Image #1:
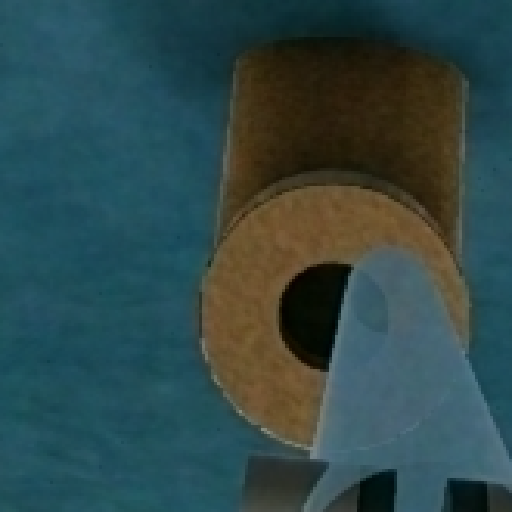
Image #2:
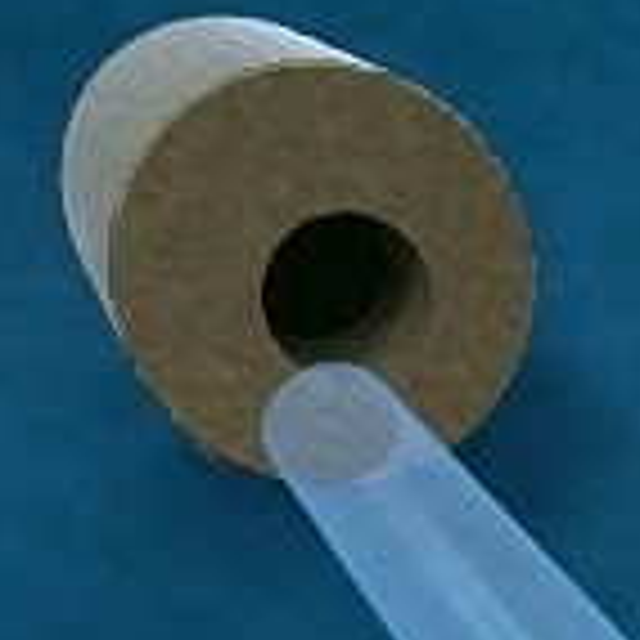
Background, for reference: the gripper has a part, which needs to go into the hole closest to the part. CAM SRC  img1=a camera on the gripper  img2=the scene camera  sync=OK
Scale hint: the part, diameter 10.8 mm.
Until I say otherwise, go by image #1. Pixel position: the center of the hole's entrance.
(333, 317)
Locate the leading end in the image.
(390, 290)
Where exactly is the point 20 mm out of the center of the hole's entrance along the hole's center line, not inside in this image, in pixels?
(332, 339)
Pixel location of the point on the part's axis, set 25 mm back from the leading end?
(392, 306)
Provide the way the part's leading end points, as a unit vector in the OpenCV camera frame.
[0.15, 0.06, 0.99]
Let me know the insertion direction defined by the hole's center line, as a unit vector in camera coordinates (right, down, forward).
[0.14, 0.01, 0.99]
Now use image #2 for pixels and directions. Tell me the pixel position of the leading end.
(333, 427)
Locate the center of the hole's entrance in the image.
(352, 302)
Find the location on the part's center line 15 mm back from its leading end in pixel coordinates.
(409, 520)
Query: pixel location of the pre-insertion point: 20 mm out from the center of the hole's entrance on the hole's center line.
(445, 391)
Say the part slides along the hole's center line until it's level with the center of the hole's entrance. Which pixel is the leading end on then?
(300, 385)
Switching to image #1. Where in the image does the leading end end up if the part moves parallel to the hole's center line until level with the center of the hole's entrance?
(389, 282)
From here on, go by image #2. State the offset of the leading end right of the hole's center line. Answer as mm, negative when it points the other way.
-6.1
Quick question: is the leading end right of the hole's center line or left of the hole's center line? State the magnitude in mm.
left, 6.1 mm
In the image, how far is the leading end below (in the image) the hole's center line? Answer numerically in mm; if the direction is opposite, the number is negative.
+6.1
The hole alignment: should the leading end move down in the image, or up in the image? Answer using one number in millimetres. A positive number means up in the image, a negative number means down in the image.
+6.1
